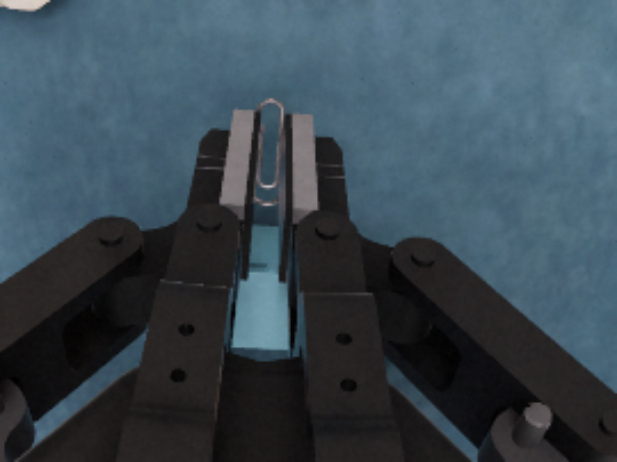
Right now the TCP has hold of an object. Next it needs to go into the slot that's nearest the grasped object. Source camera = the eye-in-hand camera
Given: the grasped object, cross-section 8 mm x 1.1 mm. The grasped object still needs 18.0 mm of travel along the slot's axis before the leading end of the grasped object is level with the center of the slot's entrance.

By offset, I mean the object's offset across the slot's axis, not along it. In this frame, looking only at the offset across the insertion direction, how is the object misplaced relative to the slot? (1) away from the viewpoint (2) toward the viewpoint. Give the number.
2

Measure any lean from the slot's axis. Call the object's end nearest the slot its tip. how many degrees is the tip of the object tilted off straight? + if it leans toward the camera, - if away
-6°

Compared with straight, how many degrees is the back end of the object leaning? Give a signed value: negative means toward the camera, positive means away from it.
-6°

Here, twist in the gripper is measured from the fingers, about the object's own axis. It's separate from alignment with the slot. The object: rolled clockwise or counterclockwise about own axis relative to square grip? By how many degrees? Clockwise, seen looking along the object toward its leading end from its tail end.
Hard to tell from this view: somewhere between 12° clockwise and 23° counterclockwise. A closer look or another angle would help.

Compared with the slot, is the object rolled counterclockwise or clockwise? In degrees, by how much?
Unclear from this view: probably between 30° clockwise and 4° counterclockwise. I'd look again from closer, or from another side.
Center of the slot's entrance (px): (262, 265)
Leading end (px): (266, 205)
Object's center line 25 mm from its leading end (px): (272, 111)
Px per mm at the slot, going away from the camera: 1.2
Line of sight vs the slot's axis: 71°
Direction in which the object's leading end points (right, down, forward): [-0.08, 0.98, 0.20]
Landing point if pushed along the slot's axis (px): (261, 271)
